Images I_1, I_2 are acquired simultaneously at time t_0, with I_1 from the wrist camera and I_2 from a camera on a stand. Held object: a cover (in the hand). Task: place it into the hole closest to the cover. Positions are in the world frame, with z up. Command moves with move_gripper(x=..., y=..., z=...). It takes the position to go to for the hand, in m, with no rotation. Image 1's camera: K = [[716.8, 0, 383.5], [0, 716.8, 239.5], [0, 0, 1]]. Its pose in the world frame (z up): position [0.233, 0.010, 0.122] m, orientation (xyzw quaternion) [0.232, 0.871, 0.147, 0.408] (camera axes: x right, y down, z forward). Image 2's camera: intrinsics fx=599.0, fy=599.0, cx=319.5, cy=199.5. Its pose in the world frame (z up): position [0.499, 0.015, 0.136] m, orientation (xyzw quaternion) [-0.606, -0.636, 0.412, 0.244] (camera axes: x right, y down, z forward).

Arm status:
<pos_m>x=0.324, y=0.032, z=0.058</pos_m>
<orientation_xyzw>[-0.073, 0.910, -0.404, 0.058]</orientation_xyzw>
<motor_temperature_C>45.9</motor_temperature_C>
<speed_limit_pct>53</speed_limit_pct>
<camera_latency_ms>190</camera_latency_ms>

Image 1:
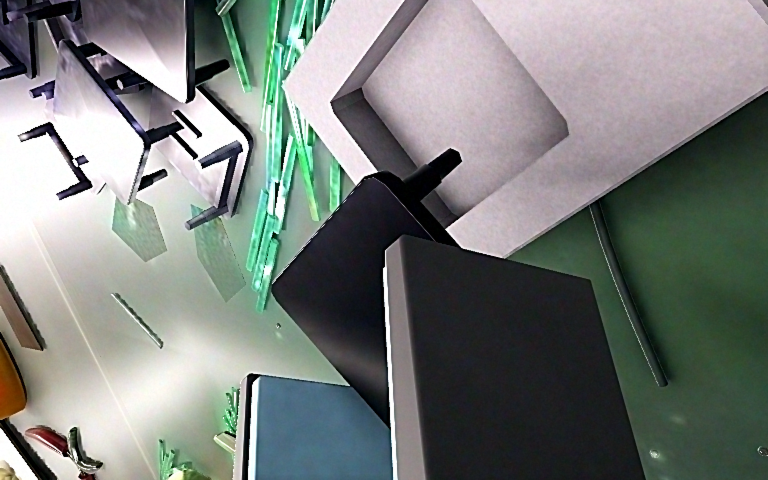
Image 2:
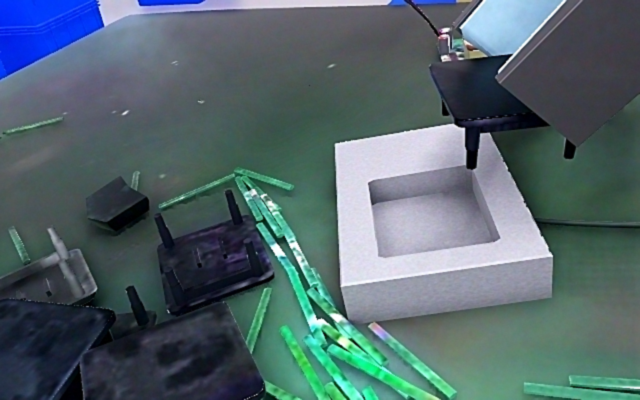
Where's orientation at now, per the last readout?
[-0.073, 0.910, -0.404, 0.058]
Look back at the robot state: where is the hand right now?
x=0.324, y=0.032, z=0.058
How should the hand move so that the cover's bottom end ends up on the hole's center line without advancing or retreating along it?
move_gripper(x=0.330, y=0.006, z=0.058)
